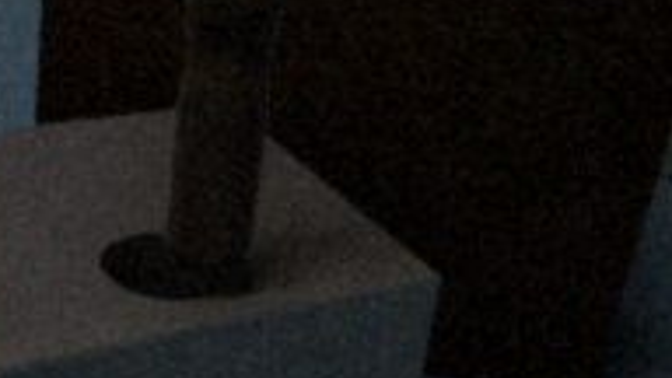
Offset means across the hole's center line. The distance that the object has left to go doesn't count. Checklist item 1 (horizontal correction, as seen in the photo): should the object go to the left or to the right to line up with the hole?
Left

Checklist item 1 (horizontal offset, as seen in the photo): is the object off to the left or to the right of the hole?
Right

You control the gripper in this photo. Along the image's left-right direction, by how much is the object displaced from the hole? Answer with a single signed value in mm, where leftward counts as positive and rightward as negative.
-3.1 mm

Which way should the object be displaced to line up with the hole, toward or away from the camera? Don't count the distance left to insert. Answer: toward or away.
away
